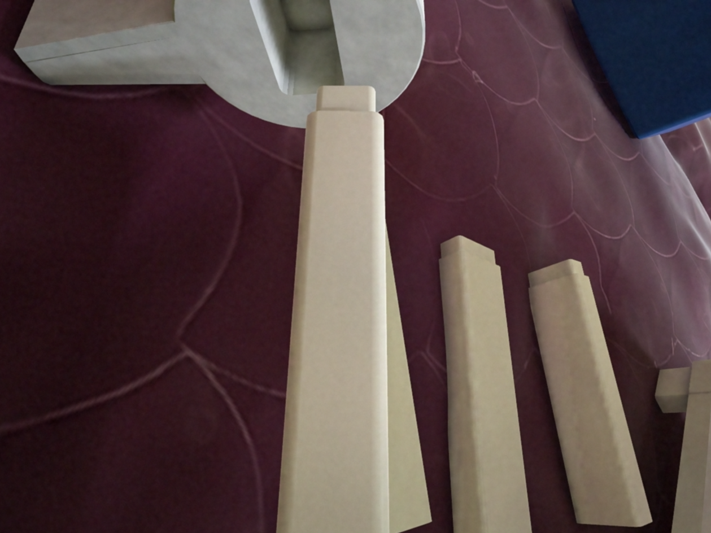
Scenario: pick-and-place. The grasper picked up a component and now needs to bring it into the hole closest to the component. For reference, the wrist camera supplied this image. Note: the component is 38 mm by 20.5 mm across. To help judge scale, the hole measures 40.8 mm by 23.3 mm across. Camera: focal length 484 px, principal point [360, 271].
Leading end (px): [347, 128]
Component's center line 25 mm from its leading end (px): [345, 197]
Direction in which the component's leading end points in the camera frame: [0.01, -0.91, 0.42]
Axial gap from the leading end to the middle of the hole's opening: 29 mm
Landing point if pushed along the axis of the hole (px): [349, 59]
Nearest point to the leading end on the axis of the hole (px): [295, 116]
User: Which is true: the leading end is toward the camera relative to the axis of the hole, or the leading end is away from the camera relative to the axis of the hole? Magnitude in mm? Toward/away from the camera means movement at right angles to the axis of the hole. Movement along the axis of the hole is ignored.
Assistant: 3 mm away
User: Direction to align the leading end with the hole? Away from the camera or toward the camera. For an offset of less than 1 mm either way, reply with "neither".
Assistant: Toward
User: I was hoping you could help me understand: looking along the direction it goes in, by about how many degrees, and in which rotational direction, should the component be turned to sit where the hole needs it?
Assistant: 6° counterclockwise
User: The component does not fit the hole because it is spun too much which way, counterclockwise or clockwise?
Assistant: clockwise
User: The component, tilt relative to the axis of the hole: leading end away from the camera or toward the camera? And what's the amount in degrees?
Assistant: 1° away
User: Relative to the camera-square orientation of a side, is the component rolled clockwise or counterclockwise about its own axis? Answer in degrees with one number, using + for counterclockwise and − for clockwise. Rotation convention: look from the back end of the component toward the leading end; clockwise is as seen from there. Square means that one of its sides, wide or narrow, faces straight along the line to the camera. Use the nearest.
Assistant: 3
